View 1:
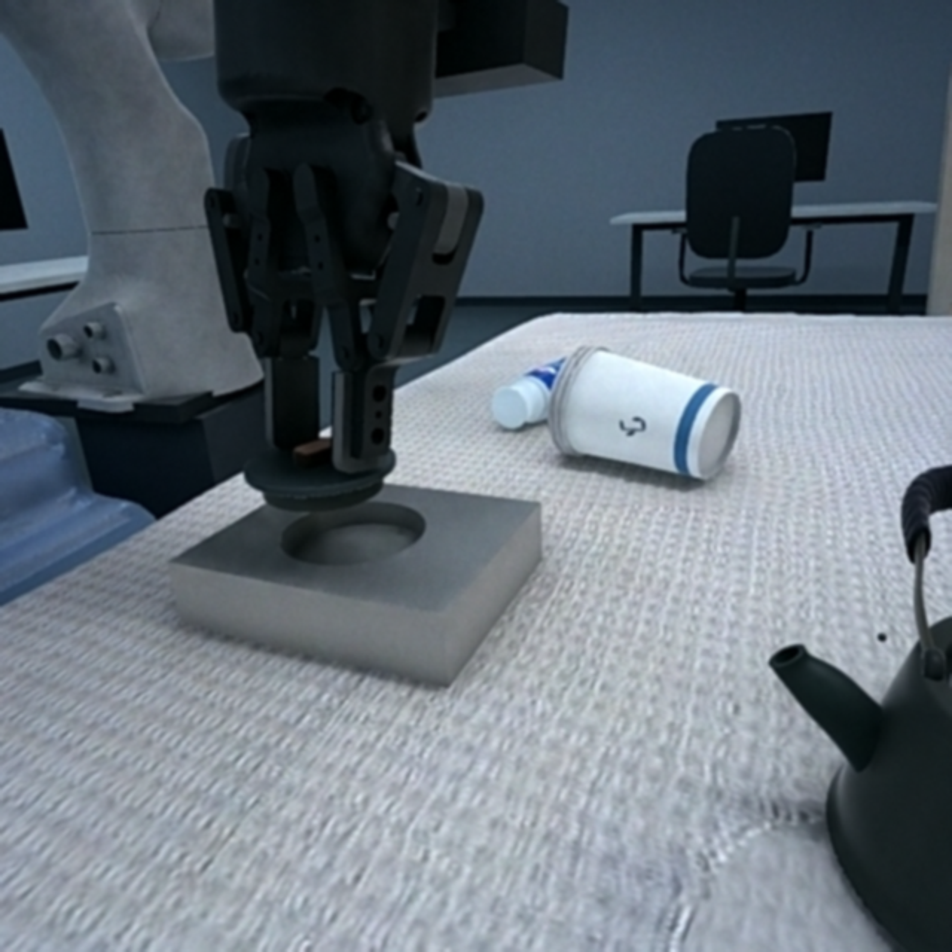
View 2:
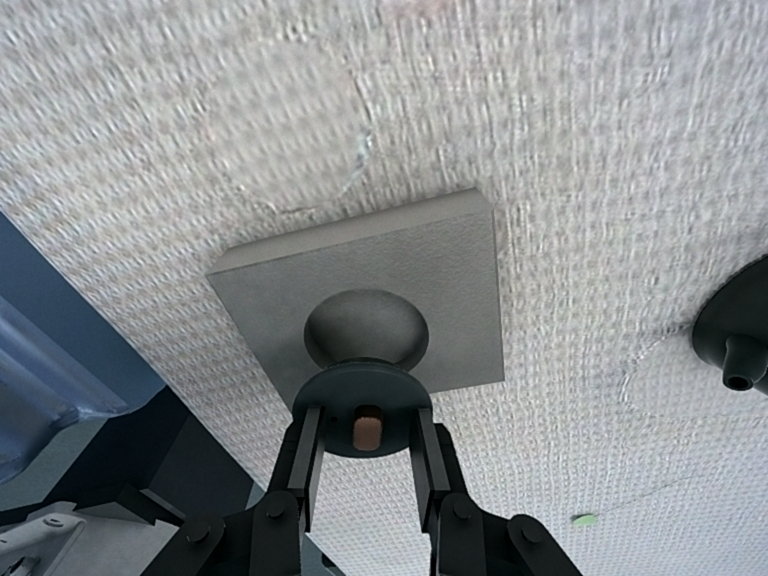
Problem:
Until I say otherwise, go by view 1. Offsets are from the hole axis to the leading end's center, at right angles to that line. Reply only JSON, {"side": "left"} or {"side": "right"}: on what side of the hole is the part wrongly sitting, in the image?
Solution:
{"side": "left"}
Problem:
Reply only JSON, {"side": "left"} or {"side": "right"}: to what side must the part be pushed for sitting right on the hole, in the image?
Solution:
{"side": "right"}
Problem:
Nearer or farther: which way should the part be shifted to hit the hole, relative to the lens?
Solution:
Farther
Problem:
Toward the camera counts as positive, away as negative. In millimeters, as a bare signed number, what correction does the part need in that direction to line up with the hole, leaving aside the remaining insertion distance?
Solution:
-7.1
